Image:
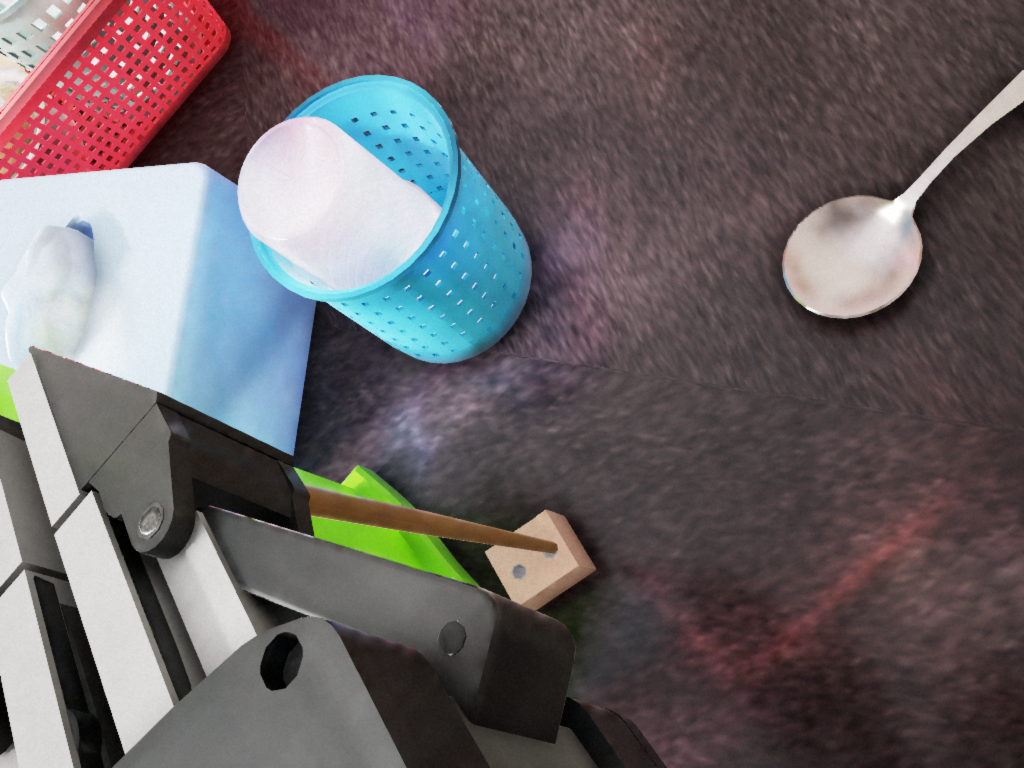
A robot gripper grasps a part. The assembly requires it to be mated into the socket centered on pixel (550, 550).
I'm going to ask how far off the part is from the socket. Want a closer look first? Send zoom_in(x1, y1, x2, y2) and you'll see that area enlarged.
zoom_in(510, 510, 620, 620)
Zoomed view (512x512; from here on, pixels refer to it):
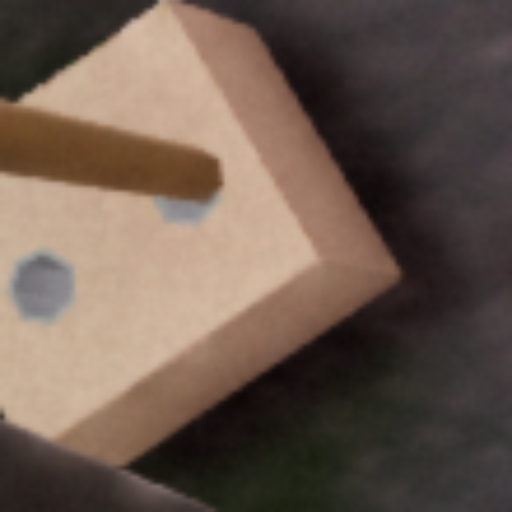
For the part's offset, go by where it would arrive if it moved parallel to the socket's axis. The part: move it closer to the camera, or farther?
Farther
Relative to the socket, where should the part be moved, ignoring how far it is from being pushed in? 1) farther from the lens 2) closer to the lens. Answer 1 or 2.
1
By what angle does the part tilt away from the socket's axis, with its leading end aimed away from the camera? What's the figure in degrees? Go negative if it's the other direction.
0
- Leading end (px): (198, 176)
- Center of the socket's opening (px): (186, 188)
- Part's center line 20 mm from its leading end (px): (111, 159)
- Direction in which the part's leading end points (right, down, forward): [0.37, 0.22, 0.90]
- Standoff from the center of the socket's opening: 21.1 mm
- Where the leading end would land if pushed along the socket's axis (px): (278, 197)
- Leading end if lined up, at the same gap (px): (101, 167)
